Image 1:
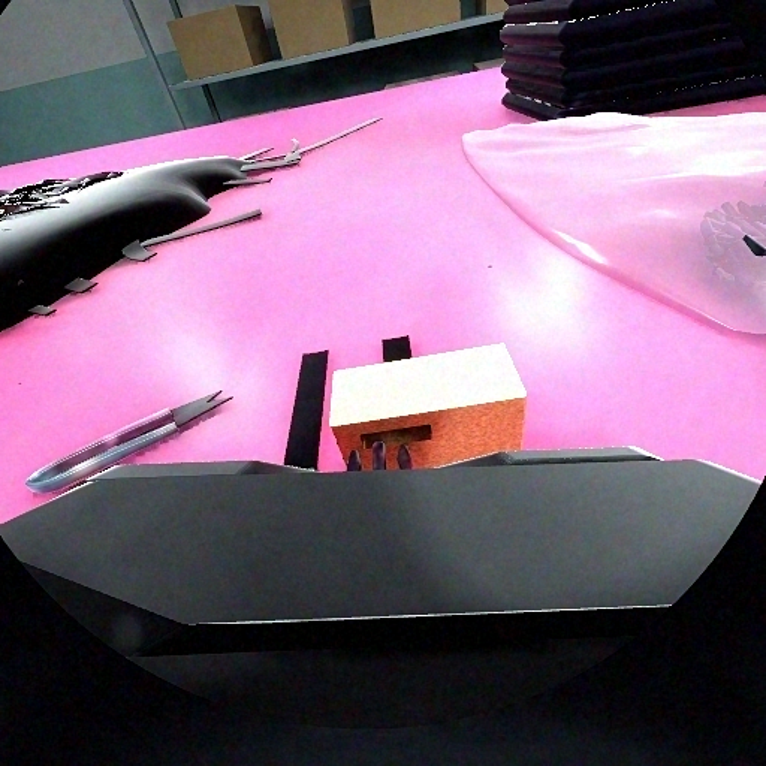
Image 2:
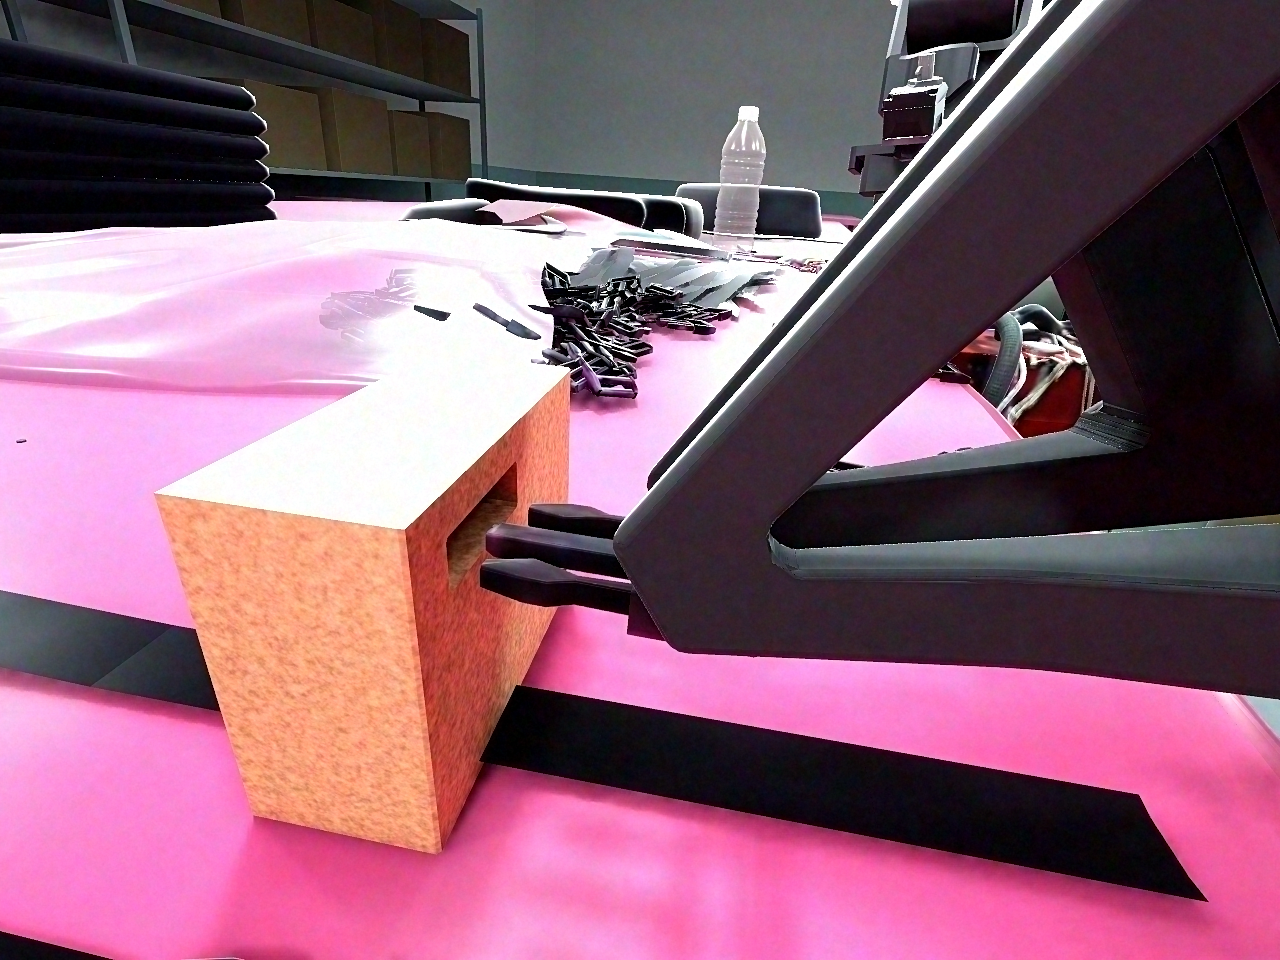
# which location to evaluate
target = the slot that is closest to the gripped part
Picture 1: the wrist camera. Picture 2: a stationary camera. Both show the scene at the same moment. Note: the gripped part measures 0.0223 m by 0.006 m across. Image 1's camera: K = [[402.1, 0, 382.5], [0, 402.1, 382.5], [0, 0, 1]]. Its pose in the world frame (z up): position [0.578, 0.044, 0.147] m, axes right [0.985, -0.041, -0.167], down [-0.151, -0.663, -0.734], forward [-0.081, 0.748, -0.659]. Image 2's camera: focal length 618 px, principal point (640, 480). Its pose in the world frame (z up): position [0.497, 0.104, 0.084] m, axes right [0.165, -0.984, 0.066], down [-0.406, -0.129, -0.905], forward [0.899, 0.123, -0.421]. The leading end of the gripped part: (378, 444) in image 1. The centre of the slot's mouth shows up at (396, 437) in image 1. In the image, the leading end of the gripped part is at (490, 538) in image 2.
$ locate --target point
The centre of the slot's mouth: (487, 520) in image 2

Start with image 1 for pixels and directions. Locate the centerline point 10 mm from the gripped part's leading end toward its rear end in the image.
(379, 468)
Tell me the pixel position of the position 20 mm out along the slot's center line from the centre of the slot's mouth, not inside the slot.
(400, 486)
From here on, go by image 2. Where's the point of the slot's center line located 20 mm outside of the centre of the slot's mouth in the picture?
(628, 540)
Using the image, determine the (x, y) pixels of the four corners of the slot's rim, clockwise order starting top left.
(516, 459), (517, 505), (450, 594), (445, 539)
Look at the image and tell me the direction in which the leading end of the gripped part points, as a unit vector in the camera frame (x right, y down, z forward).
[-0.98, -0.15, 0.12]
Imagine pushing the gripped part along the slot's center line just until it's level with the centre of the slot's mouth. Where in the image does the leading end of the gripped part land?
(468, 534)
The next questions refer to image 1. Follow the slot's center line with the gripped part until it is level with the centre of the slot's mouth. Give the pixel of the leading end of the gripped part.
(378, 437)
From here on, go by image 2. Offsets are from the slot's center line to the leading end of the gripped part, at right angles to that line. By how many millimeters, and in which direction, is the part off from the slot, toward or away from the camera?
6 mm toward the camera
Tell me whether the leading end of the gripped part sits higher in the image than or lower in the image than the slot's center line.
Lower
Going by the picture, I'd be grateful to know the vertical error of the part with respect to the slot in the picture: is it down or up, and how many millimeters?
Down, 2 mm
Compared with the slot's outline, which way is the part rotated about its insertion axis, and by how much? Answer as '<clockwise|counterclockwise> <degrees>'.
clockwise 3
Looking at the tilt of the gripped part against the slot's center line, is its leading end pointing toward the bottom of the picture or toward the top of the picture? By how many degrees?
1 degree up
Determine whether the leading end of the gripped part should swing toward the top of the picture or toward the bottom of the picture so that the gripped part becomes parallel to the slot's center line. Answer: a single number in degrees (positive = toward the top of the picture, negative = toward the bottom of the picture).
-1
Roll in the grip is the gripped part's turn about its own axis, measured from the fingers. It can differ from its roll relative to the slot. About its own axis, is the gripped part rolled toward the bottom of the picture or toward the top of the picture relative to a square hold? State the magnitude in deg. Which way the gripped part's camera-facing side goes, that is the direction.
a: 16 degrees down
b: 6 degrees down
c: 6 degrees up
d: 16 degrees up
b
